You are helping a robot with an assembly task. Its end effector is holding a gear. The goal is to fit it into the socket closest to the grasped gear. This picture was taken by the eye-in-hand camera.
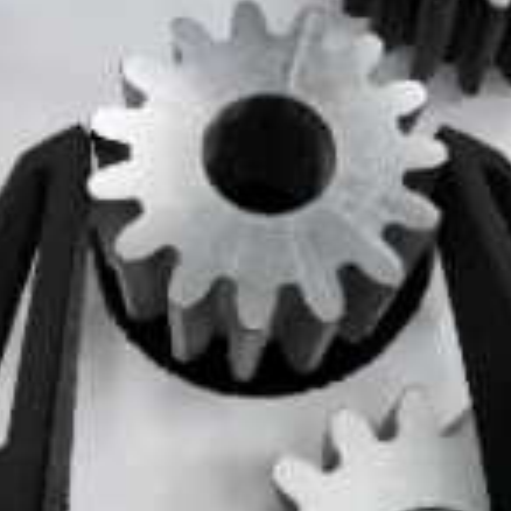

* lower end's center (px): (256, 231)
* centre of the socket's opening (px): (262, 224)
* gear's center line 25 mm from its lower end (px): (268, 156)
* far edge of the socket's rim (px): (249, 72)
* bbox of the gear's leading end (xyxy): [106, 97, 404, 378]
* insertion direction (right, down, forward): [0.10, 0.41, 0.90]
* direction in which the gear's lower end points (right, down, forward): [0.02, 0.42, 0.91]
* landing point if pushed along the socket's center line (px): (257, 240)

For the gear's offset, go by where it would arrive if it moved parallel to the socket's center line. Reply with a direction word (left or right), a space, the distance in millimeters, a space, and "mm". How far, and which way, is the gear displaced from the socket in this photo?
left 1 mm

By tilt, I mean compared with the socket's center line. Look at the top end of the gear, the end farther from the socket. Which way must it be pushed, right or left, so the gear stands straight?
Left

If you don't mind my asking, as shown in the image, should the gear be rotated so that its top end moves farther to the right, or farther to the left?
Its top end should move 5° farther to the left.

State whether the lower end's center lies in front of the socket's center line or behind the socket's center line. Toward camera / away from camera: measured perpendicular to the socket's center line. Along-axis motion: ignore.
in front

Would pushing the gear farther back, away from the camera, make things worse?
No
